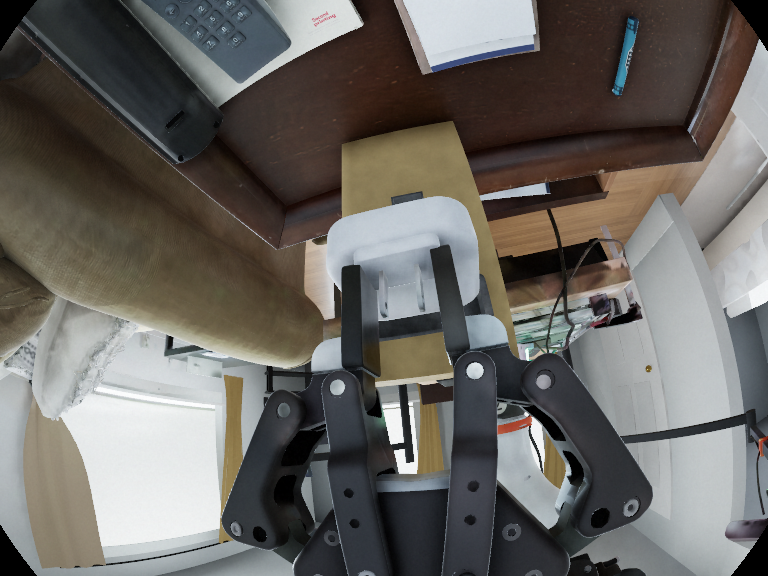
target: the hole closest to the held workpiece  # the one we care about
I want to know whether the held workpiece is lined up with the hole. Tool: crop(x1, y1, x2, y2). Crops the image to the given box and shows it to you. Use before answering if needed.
crop(310, 230, 510, 430)
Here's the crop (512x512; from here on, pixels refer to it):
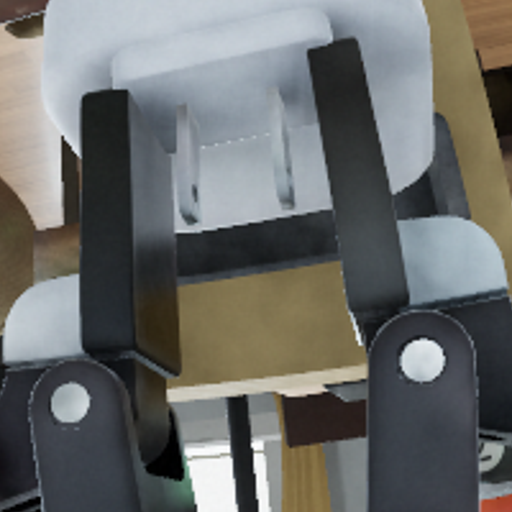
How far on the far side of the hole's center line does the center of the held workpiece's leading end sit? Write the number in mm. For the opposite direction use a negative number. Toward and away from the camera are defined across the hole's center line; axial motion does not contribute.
2.6
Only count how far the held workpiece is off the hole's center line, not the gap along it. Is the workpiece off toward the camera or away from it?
away
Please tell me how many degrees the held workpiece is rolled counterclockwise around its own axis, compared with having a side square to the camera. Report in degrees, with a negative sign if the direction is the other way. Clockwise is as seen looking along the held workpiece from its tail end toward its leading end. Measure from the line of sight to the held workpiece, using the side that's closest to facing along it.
-13
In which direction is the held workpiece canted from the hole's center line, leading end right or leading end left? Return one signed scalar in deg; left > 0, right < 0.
0
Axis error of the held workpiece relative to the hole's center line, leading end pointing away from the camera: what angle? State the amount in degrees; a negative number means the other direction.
-7
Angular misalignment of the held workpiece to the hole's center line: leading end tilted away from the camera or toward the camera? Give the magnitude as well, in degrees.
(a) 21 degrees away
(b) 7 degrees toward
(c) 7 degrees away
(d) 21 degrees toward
b
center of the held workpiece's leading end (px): [278, 173]
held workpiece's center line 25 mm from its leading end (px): [254, 110]
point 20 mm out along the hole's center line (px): [278, 168]
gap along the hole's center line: 10.8 mm
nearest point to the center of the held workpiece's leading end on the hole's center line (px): [284, 184]
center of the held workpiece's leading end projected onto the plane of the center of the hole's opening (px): [284, 190]
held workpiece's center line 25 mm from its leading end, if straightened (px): [260, 124]
